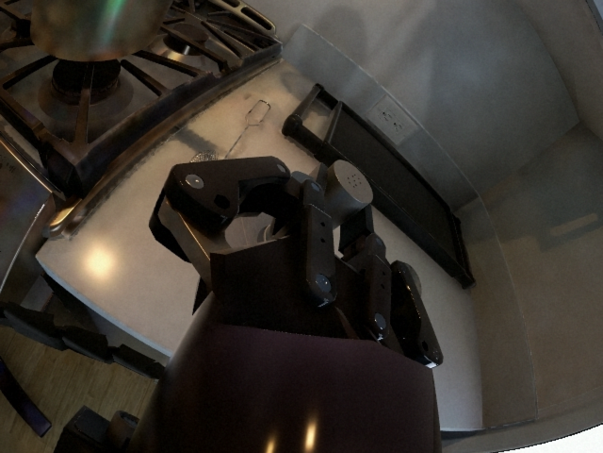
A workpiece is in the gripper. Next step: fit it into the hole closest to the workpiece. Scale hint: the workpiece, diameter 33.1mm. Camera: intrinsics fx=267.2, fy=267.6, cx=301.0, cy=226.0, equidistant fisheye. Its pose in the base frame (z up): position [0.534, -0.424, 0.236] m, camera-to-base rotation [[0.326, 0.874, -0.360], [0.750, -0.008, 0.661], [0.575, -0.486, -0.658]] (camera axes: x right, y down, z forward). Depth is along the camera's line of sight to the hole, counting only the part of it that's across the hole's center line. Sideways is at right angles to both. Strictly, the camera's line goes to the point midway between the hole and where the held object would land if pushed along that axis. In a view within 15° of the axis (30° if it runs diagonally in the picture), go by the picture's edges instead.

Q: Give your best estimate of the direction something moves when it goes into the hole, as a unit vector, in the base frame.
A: [0.00, 0.00, -1.00]
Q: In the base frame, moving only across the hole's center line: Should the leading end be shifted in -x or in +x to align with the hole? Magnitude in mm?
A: +x, 1.3 mm
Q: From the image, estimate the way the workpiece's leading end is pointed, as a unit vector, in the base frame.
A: [0.01, -0.01, -1.00]
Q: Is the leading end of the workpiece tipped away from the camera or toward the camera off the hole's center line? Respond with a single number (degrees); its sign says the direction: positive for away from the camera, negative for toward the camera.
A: -1
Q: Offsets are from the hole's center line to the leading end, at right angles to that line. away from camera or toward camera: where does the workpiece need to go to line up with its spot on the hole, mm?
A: toward camera, 3.2 mm
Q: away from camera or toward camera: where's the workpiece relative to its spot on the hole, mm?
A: away from camera, 3.2 mm
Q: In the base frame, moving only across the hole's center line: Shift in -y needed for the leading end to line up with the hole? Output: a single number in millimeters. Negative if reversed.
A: 2.9
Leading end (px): (281, 242)
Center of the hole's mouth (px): (277, 245)
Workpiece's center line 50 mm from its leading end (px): (322, 207)
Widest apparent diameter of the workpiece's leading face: 42 px
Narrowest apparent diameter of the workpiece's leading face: 30 px
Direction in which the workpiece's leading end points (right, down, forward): [-0.58, 0.49, 0.65]
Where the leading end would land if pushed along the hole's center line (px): (280, 243)
